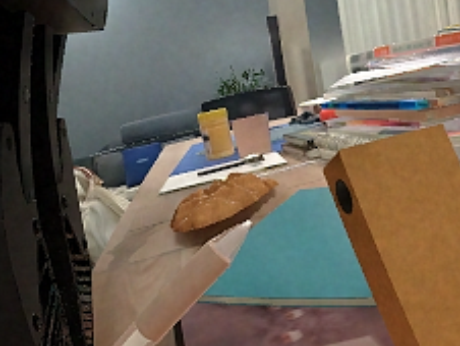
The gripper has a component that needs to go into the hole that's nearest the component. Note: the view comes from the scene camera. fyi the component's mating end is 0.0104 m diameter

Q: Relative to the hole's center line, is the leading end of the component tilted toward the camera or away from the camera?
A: toward

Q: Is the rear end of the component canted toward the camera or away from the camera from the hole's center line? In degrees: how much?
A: away, 13 deg

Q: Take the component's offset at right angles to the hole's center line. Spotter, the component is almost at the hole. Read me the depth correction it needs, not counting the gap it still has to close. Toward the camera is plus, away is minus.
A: -5.2 mm

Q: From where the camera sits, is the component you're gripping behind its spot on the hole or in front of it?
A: In front

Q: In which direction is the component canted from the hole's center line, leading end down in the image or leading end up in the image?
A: up

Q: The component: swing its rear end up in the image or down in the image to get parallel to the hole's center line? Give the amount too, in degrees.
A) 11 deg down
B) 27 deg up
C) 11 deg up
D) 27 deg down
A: B
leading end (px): [250, 221]
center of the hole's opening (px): [343, 197]
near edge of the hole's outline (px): [350, 195]
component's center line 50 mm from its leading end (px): [148, 329]
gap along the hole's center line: 35.2 mm
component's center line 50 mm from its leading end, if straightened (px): [99, 268]
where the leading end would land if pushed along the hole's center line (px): [348, 190]
